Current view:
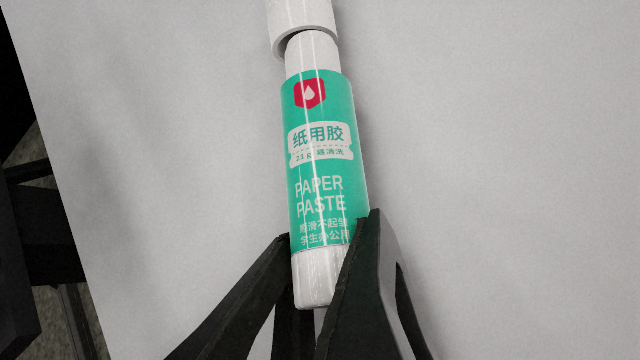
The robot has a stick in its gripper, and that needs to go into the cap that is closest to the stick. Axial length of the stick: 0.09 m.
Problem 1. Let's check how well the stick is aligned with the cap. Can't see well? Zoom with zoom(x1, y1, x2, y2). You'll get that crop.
zoom(130, 0, 440, 310)
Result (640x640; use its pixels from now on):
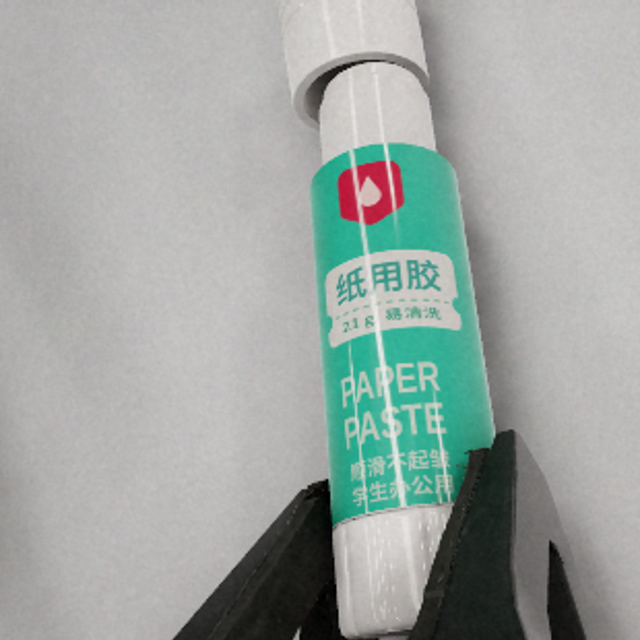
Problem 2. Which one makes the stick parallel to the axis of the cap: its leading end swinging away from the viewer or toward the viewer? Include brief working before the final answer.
Leading end at (373,98)
50 mm back along its center line: (401,358)
If it were straight, that would be at (418,367)
The difference has a component of 9.2 px toward the viewer
At about 1.67 px/mm, that's 9.2 / 1.67 = 5.5 mm
Its rear end leans asin(5.5 / 50) = 6° that way, so its leading end points away from the viewer
Final answer: Toward
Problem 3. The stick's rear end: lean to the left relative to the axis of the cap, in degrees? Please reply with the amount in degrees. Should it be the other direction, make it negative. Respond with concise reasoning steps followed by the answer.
Leading end at (373,98)
50 mm back along its center line: (401,358)
If it were straight, that would be at (418,367)
The difference has a component of 14.5 px to the left
At about 6.36 px/mm, that's 14.5 / 6.36 = 2.3 mm
Its rear end leans asin(2.3 / 50) = 3° that way, so its leading end points to the right
Final answer: 3
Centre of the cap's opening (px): (361,98)
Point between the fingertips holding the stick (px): (417,489)
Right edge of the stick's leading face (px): (422,91)
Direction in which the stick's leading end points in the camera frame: [-0.10, -0.93, 0.36]
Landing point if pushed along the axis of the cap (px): (370,85)
